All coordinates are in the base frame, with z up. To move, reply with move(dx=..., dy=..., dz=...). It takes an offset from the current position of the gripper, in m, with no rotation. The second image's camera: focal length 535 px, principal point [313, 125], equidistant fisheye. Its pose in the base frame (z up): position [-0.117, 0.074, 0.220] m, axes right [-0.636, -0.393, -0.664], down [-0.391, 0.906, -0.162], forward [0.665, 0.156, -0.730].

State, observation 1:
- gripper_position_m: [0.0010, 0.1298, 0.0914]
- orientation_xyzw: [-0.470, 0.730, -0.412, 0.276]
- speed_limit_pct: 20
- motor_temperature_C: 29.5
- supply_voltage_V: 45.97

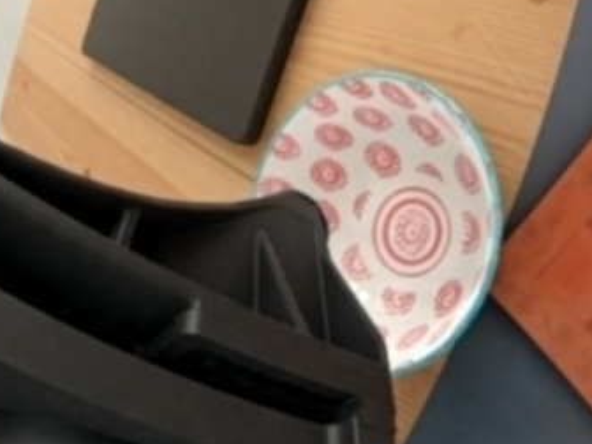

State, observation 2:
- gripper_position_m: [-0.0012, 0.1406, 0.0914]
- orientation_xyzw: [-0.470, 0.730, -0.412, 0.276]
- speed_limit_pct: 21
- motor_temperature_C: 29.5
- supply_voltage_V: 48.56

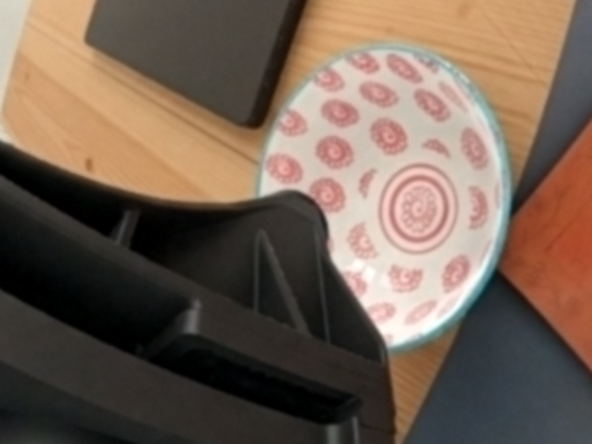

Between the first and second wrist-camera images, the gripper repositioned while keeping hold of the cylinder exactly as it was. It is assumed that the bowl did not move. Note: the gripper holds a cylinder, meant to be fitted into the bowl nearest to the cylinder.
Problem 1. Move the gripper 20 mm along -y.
move(dx=0.0000, dy=-0.0200, dz=0.0000)
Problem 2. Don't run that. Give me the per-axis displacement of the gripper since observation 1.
[-0.0022, 0.0108, 0.0000]
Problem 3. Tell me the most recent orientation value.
[-0.470, 0.730, -0.412, 0.276]
